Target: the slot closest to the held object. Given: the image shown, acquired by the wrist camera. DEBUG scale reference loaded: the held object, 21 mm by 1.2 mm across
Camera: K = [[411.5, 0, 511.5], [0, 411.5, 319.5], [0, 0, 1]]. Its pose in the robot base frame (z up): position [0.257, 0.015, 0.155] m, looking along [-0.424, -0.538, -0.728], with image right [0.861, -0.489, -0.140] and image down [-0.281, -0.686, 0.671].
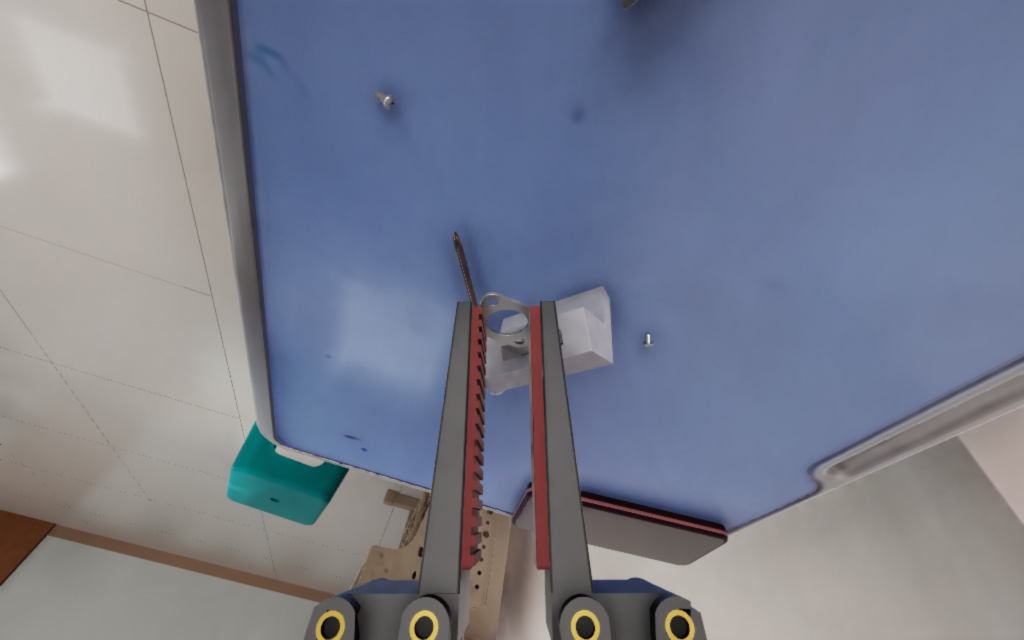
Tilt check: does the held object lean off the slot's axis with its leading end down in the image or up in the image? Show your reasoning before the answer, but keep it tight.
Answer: Leading end at [523, 345]
30 mm back along its center line: [488, 294]
If it were straight, that would be at [476, 324]
The difference has a component of 32.9 px up in the image
At about 3.3 px/mm, that's 32.9 / 3.3 = 10.0 mm
Its back end leans asin(10.0 / 30) = 19° that way, so its leading end points down in the image
Answer: down
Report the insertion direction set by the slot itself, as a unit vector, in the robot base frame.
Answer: [0.00, -0.87, -0.50]
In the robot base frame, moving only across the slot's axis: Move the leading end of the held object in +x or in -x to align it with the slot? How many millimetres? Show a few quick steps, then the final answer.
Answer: Move down in the image ≈ -1.2 mm, along [-0.60, -0.40, 0.70]
Move away from the camera ≈ 1.9 mm, along [-0.80, 0.30, -0.52]
x: -1.2 × -0.6 + 1.9 × -0.8 = -0.8 mm
Answer: -x, 0.8 mm
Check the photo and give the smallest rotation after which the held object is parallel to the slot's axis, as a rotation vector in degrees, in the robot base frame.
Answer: [18, -4, 7]
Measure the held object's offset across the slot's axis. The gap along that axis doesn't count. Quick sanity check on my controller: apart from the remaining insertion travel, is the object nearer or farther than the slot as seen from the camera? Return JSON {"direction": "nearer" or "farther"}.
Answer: {"direction": "nearer"}
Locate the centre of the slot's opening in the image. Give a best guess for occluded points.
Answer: [530, 345]
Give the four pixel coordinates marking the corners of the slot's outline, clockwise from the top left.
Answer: [500, 346], [560, 328], [563, 344], [502, 361]
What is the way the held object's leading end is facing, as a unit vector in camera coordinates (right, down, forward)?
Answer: [0.38, 0.57, 0.73]
